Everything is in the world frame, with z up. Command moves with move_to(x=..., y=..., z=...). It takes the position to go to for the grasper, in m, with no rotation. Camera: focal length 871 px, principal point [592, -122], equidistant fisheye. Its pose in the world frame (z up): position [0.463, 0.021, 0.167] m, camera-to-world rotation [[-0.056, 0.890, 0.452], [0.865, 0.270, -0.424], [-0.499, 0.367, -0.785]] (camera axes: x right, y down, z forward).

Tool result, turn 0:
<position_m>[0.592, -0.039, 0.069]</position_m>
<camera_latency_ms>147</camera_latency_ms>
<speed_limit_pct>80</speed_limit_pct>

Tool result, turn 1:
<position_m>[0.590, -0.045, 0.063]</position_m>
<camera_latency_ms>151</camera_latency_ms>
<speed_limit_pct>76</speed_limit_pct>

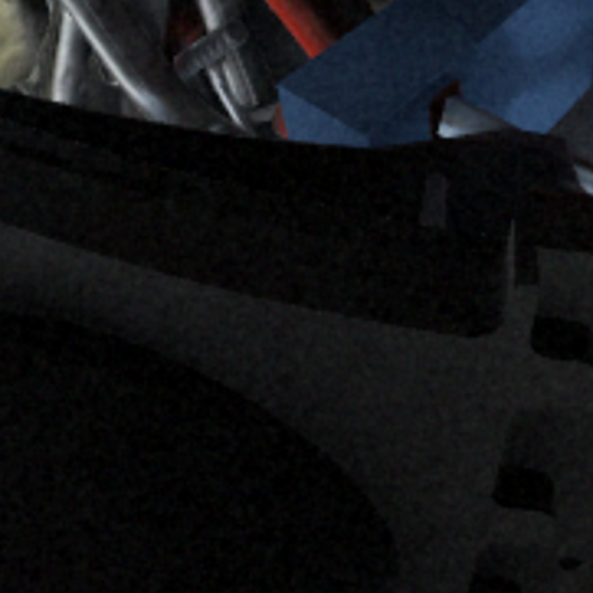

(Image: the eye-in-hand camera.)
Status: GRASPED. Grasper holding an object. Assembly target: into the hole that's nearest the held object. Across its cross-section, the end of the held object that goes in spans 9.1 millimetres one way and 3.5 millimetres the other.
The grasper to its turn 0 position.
move_to(x=0.592, y=-0.039, z=0.069)
